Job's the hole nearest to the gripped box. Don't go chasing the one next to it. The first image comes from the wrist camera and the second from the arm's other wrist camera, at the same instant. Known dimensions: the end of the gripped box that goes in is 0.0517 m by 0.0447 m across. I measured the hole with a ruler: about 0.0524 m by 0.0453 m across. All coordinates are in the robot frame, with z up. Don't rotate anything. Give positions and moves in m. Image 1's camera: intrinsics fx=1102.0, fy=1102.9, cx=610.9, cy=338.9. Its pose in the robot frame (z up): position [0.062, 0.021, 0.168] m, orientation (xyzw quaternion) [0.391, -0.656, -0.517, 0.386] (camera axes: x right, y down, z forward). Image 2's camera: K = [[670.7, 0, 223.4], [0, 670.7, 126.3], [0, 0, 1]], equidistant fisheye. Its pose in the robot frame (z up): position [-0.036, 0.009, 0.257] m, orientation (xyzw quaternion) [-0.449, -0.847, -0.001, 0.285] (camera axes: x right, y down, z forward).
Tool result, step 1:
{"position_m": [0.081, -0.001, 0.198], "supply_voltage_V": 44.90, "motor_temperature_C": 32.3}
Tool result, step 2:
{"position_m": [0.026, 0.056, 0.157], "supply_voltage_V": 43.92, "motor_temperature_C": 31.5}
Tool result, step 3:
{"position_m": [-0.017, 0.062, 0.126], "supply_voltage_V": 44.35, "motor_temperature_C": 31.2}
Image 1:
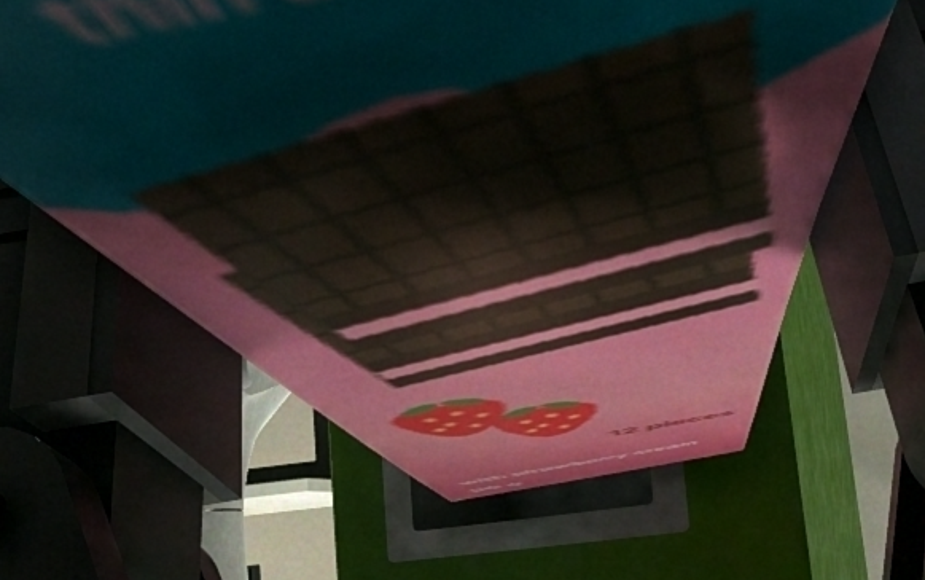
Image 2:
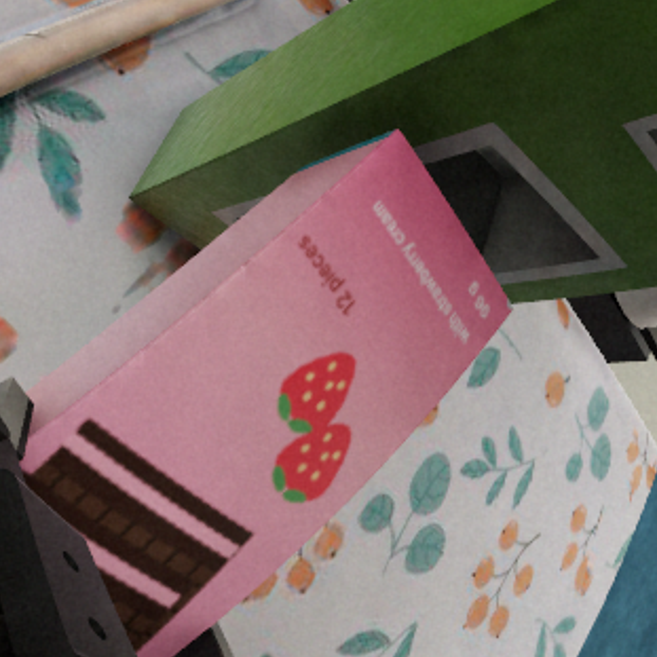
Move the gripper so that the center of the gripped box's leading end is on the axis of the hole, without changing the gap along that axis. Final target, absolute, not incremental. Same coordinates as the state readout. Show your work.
Now at [-0.017, 0.062, 0.126]
Move by [0.000, 0.021, 0.005]
x: -0.017 + 0.000 = -0.017
y: 0.062 + 0.021 = 0.083
z: 0.126 + 0.005 = 0.131
Final answer: [-0.017, 0.083, 0.131]

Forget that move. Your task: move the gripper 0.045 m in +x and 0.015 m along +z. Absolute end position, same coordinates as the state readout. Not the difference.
[0.028, 0.062, 0.141]
